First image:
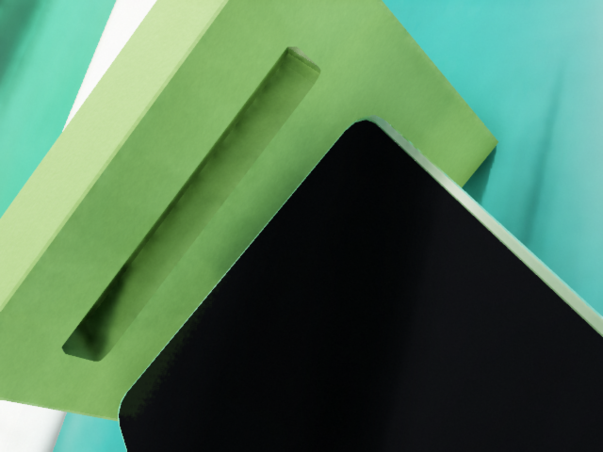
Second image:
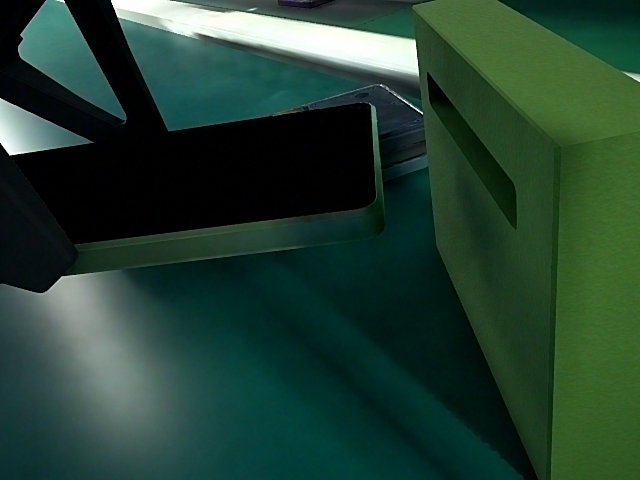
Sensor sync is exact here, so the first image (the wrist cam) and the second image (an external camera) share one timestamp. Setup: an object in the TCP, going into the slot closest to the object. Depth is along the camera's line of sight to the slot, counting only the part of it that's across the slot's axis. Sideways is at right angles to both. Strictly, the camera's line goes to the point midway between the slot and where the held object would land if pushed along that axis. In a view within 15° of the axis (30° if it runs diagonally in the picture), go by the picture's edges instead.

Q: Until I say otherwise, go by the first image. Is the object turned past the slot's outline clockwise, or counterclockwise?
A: counterclockwise

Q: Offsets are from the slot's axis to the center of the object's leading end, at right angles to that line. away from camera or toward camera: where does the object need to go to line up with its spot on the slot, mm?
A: toward camera, 0.7 mm

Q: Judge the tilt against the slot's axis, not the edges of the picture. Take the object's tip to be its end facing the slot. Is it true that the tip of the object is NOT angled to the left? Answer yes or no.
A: yes

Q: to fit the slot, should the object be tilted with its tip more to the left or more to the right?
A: left
